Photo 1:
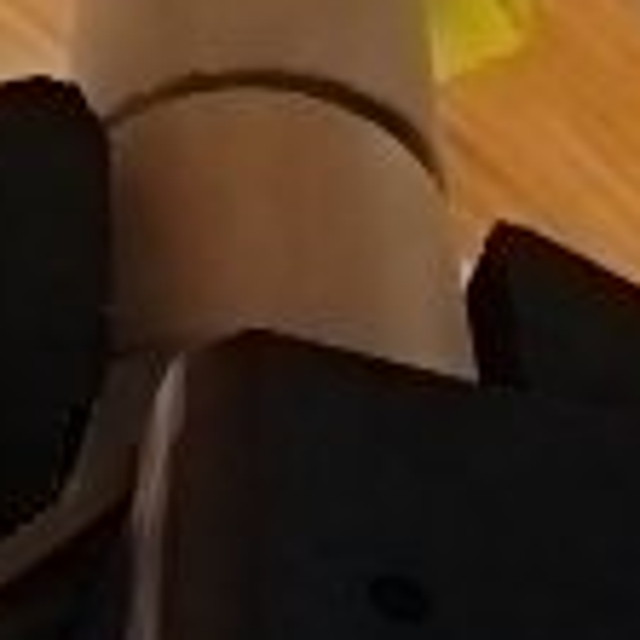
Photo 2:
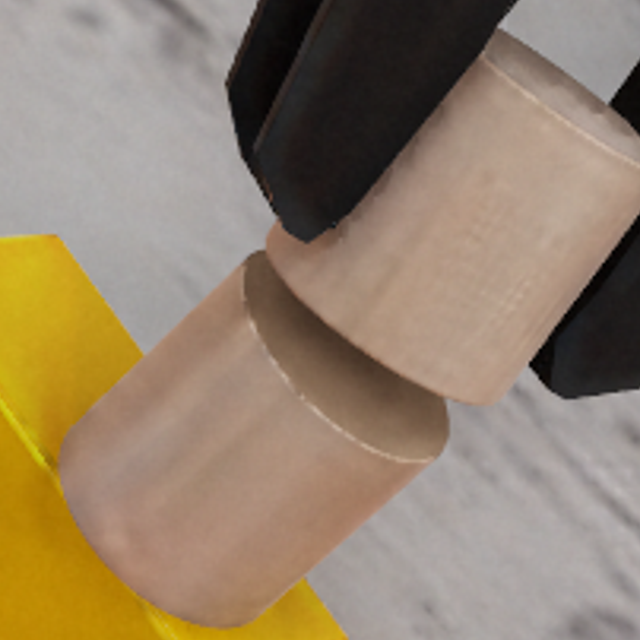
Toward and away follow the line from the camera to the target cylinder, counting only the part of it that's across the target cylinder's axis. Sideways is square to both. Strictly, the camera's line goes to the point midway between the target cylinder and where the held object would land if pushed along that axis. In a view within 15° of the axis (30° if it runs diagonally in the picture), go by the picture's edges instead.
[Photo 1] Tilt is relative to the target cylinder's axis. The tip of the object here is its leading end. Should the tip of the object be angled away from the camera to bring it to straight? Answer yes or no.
no
